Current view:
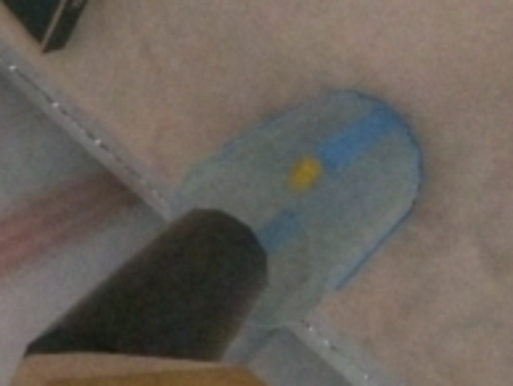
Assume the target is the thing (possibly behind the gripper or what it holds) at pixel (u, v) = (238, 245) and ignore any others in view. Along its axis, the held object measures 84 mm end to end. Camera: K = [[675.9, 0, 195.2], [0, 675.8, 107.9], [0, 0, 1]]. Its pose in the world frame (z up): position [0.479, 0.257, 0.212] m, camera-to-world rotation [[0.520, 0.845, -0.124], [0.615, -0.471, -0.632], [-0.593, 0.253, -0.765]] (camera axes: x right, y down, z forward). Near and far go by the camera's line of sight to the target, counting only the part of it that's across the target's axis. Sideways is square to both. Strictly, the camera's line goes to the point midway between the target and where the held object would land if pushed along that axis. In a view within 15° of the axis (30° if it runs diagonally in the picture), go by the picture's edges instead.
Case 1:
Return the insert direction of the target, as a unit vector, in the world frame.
[0.00, 0.00, -1.00]

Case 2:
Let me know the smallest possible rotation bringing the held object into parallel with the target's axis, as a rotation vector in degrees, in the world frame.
[14, -5, 0]

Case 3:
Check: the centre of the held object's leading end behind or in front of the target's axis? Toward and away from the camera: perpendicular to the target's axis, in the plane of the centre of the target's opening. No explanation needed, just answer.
behind

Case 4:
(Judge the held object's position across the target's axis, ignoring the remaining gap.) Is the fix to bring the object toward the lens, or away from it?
Toward the lens, 7 mm.

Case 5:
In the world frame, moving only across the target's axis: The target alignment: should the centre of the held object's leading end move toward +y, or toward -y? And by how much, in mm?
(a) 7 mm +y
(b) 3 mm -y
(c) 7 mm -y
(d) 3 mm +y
a

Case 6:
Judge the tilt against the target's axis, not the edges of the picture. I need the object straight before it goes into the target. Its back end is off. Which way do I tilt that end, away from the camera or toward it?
Away from the camera.
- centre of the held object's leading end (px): [213, 263]
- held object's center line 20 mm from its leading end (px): [185, 295]
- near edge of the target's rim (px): [291, 206]
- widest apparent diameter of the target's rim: 166 px
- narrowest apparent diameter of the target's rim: 119 px
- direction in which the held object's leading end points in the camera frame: [0.37, -0.20, 0.91]
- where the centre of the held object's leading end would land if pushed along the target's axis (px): [223, 255]
